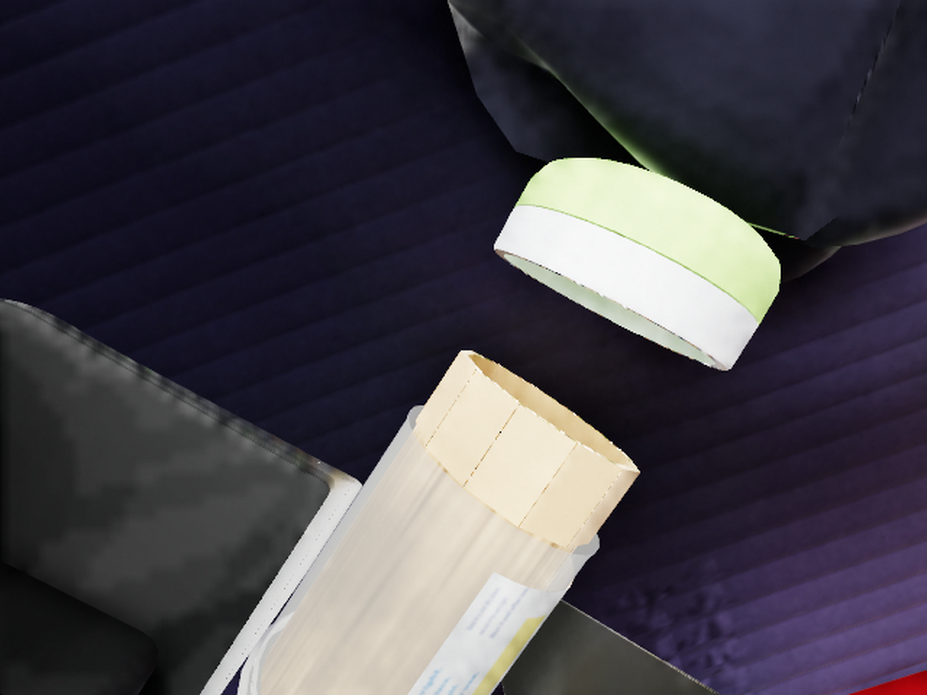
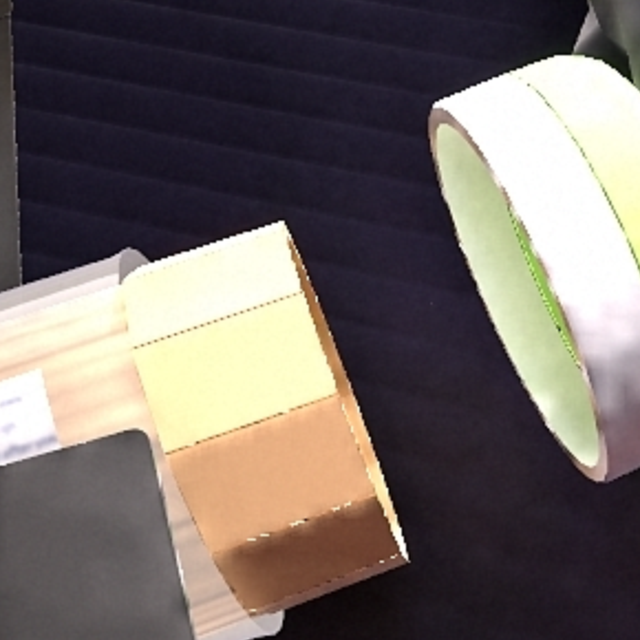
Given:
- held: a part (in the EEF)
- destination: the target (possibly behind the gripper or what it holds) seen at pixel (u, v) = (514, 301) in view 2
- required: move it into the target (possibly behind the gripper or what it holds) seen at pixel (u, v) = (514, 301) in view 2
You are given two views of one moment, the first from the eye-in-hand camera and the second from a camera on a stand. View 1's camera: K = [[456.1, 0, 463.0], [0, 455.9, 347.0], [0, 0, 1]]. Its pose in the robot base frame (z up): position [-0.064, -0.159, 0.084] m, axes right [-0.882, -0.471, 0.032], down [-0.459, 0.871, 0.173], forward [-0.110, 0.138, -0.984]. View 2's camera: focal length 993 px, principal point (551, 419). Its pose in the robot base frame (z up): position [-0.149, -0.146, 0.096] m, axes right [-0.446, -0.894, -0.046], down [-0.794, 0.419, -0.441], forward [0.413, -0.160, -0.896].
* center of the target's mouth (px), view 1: (602, 308)
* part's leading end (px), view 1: (547, 405)
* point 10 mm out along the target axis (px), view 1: (574, 356)
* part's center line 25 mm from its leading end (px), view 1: (476, 509)
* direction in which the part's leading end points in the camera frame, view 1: [0.54, -0.83, -0.11]
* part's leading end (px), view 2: (347, 393)
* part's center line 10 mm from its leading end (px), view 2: (258, 425)
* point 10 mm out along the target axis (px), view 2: (431, 338)
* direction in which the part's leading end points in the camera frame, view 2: [0.93, -0.34, 0.14]
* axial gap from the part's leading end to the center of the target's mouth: 20.9 mm
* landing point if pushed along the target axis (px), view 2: (518, 316)
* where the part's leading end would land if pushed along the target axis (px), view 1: (603, 309)
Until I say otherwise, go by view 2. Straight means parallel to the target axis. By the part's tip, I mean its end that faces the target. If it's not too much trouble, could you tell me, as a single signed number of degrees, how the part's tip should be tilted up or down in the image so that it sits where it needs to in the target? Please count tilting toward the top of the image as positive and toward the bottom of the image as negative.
+5°
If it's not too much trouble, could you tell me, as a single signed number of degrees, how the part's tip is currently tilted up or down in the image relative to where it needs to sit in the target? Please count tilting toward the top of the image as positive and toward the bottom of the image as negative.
-5°
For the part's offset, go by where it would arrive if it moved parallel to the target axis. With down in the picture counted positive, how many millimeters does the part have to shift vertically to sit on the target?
-1.8 mm
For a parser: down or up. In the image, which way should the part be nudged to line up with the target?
up
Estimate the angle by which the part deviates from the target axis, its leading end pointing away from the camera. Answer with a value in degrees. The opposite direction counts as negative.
-1
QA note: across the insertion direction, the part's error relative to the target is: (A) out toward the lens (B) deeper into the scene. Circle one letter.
B
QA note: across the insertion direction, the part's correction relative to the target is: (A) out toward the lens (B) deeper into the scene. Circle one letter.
A
